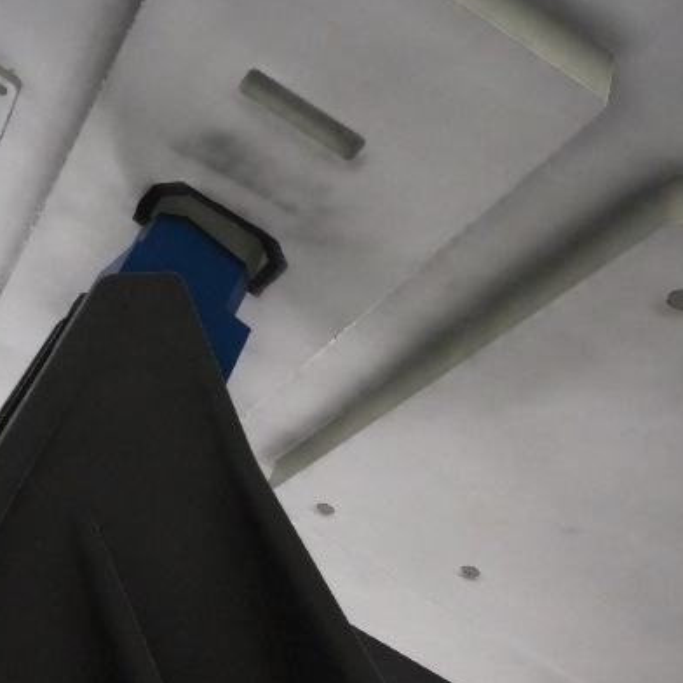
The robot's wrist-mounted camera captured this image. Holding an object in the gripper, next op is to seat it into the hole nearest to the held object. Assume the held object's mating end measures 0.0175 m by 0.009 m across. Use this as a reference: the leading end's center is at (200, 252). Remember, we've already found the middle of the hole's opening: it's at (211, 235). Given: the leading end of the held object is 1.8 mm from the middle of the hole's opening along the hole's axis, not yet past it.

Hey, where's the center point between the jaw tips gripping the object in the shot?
(113, 299)
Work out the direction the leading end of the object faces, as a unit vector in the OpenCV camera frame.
[0.37, -0.69, 0.62]
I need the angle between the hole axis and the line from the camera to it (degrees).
50.4
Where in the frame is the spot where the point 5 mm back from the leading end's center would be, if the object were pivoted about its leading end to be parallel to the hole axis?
(188, 276)
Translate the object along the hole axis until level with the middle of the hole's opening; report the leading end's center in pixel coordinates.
(205, 244)
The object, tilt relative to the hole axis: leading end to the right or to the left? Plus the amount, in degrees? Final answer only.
0.7 degrees right
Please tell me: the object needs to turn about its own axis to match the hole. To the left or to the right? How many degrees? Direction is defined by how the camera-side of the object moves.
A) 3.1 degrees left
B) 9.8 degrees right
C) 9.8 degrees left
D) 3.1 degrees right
C
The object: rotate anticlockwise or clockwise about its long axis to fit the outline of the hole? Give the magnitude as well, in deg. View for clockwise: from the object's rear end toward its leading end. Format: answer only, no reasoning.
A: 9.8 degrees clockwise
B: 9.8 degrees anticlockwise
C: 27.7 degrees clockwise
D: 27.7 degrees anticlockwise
B
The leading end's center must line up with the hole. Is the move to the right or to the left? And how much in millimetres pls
0 mm
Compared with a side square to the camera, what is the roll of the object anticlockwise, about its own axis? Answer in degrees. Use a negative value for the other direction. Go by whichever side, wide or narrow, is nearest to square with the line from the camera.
-15.8
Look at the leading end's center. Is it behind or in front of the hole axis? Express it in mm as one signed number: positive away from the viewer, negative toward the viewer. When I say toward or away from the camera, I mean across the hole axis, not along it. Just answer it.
3
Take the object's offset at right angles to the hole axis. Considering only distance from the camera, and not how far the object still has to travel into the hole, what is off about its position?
It is too far from the camera
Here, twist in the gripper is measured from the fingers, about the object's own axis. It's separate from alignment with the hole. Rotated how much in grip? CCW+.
-3.2°
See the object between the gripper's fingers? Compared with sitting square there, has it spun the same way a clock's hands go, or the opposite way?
It has spun the same way as a clock's hands, by 3.2°.
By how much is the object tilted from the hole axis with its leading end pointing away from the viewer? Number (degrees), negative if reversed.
0.9
